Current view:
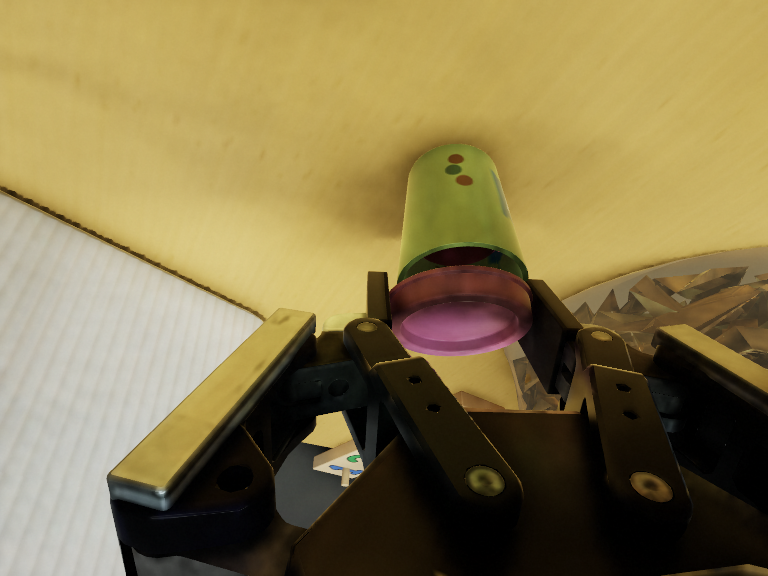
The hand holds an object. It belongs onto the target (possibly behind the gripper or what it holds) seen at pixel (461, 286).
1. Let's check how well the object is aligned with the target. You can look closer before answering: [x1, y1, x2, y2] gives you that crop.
[320, 150, 590, 420]
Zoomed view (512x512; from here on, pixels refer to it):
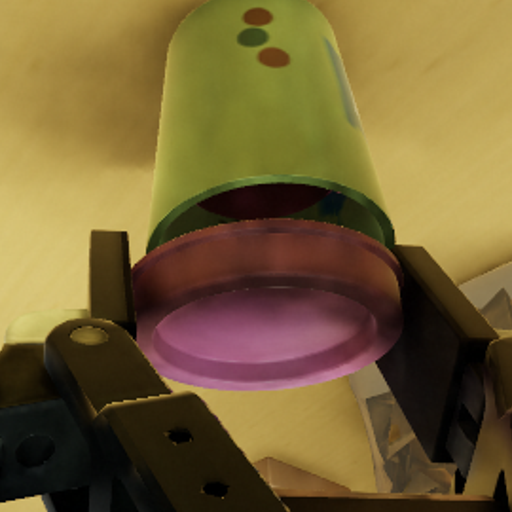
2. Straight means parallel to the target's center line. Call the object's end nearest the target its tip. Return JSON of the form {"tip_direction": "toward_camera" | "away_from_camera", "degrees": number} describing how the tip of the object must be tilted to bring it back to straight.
{"tip_direction": "away_from_camera", "degrees": 7}
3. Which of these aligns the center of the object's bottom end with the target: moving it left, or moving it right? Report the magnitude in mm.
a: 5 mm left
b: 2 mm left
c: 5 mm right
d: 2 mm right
d
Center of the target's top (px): [268, 258]
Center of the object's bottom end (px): [259, 292]
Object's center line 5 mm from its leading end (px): [261, 318]
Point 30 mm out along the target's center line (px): [282, 406]
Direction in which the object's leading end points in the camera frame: [0.00, -0.87, 0.50]
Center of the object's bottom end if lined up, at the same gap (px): [271, 292]
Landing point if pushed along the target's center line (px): [256, 258]
